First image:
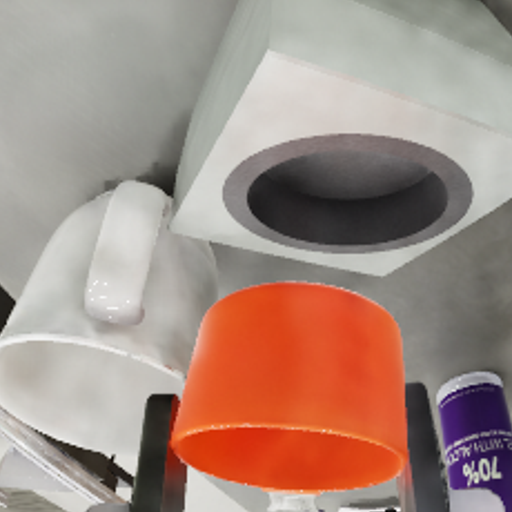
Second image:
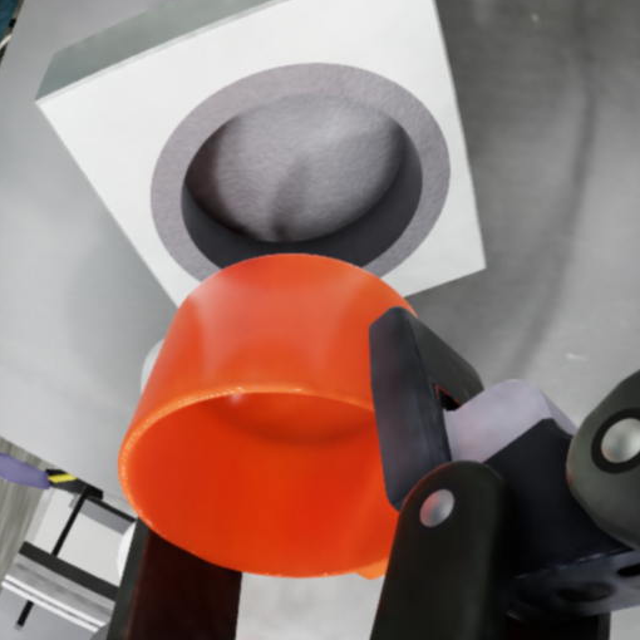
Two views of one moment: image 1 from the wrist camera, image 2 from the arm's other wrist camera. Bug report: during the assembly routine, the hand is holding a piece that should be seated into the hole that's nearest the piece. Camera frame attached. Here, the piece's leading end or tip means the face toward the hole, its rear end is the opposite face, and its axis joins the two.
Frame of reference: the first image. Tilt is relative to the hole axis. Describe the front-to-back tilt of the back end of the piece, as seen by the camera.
Leaning toward the camera
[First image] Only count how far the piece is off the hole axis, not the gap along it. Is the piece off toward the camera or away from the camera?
away from the camera
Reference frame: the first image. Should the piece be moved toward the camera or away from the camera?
toward the camera
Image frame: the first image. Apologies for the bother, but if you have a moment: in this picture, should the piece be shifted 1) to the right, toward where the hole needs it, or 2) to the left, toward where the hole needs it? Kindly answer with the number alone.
1
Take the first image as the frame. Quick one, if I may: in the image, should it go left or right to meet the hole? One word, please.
right
